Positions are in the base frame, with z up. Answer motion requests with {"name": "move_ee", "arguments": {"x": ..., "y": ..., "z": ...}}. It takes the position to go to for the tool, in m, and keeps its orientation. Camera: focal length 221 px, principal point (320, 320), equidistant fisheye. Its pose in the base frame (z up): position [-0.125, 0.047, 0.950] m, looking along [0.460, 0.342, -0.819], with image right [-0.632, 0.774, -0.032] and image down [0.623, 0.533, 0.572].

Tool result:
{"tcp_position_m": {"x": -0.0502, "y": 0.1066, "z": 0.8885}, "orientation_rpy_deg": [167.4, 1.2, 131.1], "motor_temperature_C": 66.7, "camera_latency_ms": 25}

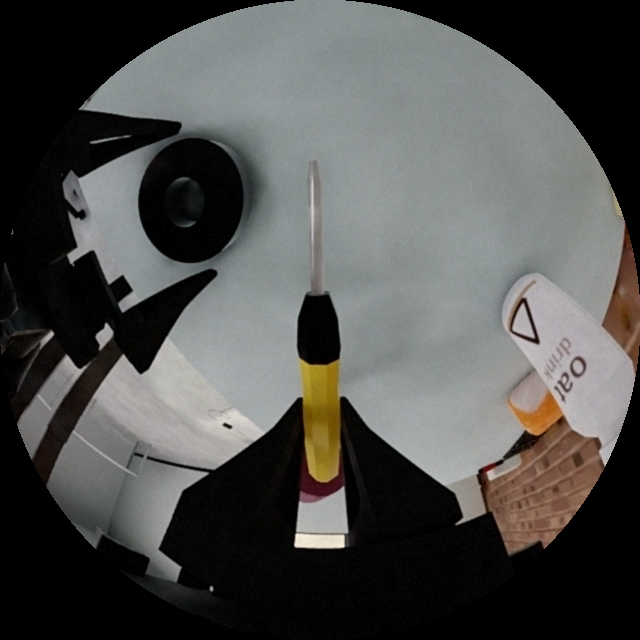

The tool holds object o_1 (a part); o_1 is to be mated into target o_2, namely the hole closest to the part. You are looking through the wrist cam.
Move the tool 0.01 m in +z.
{"name": "move_ee", "arguments": {"x": -0.0502, "y": 0.1066, "z": 0.8985}}
